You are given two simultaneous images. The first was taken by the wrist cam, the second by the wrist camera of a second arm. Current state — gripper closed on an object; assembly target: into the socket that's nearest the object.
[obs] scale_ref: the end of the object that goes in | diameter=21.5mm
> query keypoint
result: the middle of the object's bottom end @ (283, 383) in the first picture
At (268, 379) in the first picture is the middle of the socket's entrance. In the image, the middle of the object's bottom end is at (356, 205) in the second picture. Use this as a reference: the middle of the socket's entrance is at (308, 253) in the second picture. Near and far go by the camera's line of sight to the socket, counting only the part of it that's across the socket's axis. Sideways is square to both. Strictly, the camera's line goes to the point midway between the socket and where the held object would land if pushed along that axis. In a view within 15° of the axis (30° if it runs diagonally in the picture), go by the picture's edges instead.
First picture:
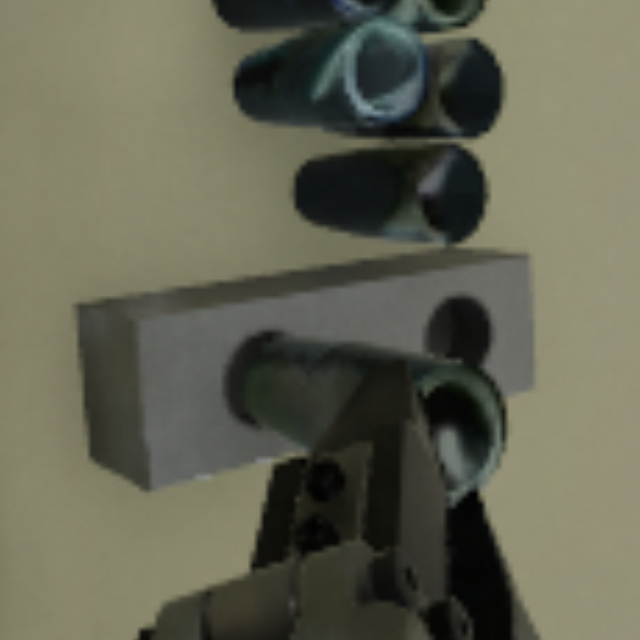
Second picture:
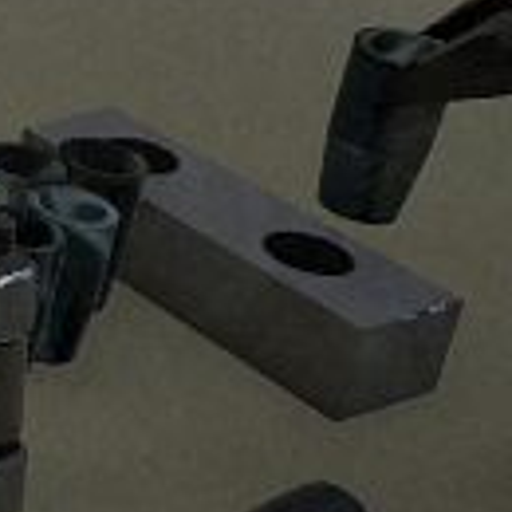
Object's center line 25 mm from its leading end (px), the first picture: (355, 405)
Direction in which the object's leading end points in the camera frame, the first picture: [-0.56, -0.06, 0.83]
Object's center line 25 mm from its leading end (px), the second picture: (380, 131)
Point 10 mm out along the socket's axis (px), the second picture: (316, 225)
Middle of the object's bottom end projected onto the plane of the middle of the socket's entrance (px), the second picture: (334, 281)
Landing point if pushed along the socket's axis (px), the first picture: (218, 364)
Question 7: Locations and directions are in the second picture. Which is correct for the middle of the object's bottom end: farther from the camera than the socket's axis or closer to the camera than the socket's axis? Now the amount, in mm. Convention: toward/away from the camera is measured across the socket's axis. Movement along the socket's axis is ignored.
11.6 mm closer
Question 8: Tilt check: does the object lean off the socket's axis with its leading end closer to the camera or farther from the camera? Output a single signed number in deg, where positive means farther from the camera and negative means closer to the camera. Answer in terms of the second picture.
1
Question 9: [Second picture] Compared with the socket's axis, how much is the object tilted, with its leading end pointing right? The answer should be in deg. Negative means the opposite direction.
-1
